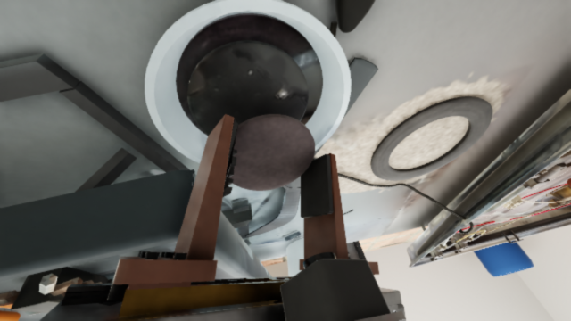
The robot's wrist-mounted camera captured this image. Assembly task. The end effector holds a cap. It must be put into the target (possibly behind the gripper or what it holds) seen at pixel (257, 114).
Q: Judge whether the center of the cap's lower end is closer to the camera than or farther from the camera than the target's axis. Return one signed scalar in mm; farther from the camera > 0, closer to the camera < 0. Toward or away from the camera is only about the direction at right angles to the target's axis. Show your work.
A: Leading end at (268, 154), target at (257, 114)
Gap along the axis ≈ 14.3 mm
Pushed straight in, it lands at (265, 138)
Its miss has a component of 25.0 px farther from the camera
Scale that way ≈ 1.22 px/mm
Offset = 25.0 / 1.22 = 20.5 mm
So: +20.5
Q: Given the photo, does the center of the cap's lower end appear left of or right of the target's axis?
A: right
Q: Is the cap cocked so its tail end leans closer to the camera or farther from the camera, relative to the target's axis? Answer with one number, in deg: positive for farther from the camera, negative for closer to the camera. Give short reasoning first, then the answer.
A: If it were straight, the cap would be seen about 49° from end-on
It's seen about 42° from end-on
Its tail end leans 49 - 42 = 7° closer to the camera, so its leading end points farther from the camera
So: -7
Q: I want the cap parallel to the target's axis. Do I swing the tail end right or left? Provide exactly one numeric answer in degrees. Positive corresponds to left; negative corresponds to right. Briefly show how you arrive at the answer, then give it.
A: Leading end at (268, 154)
10 mm back along its center line: (271, 165)
If it were straight, that would be at (270, 167)
The difference has a component of 1.2 px right
At about 1.72 px/mm, that's 1.2 / 1.72 = 0.7 mm
Its tail end leans asin(0.7 / 10) = 4° that way, so its leading end points left
So: +4
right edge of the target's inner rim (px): (343, 101)
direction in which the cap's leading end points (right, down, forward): [-0.25, -0.67, 0.70]
